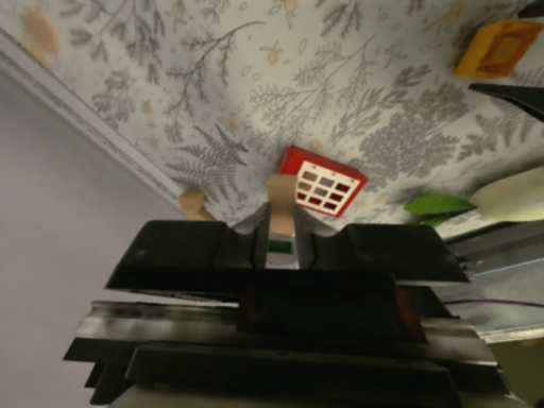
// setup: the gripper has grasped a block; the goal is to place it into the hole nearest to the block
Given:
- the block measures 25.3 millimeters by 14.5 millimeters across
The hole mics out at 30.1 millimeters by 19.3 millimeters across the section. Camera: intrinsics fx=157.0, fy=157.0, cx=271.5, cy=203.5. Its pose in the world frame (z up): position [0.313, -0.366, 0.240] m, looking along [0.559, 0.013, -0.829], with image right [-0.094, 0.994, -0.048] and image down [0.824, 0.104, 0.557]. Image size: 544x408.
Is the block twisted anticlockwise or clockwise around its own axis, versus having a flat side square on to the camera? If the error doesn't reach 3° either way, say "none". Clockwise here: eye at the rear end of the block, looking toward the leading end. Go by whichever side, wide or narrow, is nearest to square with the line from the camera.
Clockwise
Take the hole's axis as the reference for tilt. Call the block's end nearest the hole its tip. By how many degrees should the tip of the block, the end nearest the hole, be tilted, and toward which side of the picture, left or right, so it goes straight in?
7° to the left
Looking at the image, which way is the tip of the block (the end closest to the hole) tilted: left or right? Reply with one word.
right
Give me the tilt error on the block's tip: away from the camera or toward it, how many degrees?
Away from the camera, 15°
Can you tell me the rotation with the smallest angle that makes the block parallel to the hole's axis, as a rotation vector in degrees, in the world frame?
[0, -14, -9]
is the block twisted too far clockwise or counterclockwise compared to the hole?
clockwise
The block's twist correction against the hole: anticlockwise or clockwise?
The twist correction is anticlockwise.
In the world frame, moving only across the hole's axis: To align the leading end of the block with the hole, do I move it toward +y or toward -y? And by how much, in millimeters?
+y, 0.4 mm
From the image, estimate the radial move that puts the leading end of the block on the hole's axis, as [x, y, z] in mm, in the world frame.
[0.0, 0.4, -4.7]
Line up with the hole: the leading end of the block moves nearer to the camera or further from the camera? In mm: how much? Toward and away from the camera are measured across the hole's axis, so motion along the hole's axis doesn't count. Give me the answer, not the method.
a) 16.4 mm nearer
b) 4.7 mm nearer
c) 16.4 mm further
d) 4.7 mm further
d
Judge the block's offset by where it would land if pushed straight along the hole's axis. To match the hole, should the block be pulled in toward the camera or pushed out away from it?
Pushed out
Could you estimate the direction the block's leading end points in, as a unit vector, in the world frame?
[0.96, 0.15, -0.24]
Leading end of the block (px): [283, 229]
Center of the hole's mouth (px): [280, 246]
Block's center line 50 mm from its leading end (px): [282, 200]
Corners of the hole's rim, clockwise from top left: [269, 240], [290, 242], [291, 253], [268, 251]
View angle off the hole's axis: 41°
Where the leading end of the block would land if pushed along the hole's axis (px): [279, 249]
